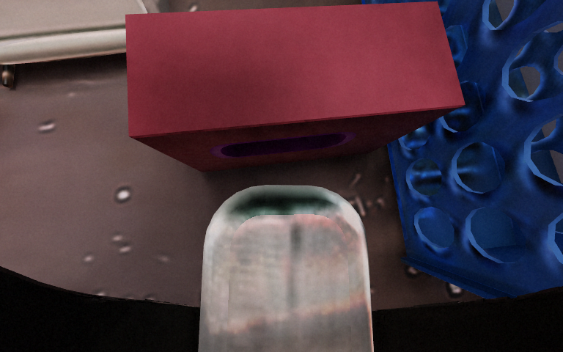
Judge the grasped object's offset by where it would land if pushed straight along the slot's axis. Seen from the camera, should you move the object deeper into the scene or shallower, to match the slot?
Deeper
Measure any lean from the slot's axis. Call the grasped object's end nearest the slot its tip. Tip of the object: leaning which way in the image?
Right
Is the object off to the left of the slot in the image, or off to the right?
It's off to the left.
